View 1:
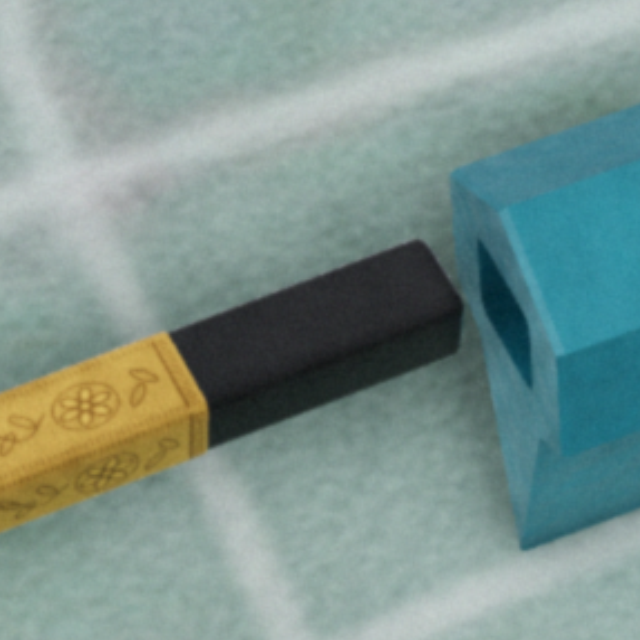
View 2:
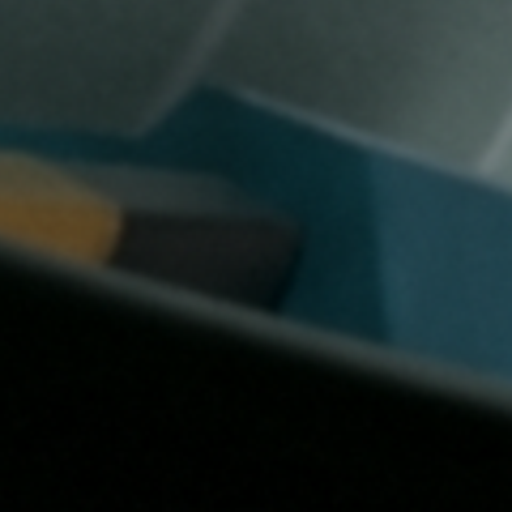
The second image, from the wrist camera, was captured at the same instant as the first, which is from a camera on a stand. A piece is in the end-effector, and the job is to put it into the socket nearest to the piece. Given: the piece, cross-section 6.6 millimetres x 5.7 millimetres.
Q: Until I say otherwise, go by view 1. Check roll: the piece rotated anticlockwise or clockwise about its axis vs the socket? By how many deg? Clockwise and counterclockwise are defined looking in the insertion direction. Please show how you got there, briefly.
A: Across its leading end, its midline runs from (422, 255) to (468, 330)
Matched to the socket, that would run from (422, 259) to (469, 326)
So it's rolled about 6° clockwise
Final answer: 6° clockwise
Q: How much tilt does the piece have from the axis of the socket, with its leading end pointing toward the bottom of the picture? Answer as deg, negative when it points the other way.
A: -1
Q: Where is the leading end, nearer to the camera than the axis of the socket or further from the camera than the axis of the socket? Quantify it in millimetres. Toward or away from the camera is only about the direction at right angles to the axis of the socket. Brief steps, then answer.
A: View 1: leading end at (445, 292), socket at (505, 314)
View 2: leading end at (236, 261), socket at (219, 279)
Let g be the gap along the axis, d the offset away from view 1's camera, and s the offset downward in view 1
s ≈ -2.5 mm
In view 1 it looks 3.1 mm out along the axis: 0.97 g + 0.23 d = 3.1
In view 2 it looks -1.0 mm across the axis (down is positive): -0.76 d + 0.65 s = -1.0
Solving: g = 3.4 mm, d = -0.8 mm
Final answer: 0.8 mm nearer
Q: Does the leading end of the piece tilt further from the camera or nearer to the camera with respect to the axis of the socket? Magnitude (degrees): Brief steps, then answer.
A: If it were straight, the piece would be seen about 77° from end-on
It's seen about 72° from end-on
Its tail end leans 77 - 72 = 5° nearer to the camera, so its leading end points further from the camera
Final answer: 5° further
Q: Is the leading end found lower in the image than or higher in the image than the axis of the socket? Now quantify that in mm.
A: 2.5 mm higher
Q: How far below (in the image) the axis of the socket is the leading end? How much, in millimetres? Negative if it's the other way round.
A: -2.5
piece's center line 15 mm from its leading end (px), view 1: (229, 375)
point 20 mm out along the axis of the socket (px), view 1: (210, 420)
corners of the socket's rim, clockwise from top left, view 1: (476, 231), (528, 321), (533, 397), (481, 307)
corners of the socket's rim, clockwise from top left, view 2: (188, 171), (313, 224), (251, 390), (127, 332)
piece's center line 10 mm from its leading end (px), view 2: (133, 257)
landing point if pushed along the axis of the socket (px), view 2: (269, 269)
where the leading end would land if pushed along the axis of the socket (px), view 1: (494, 275)
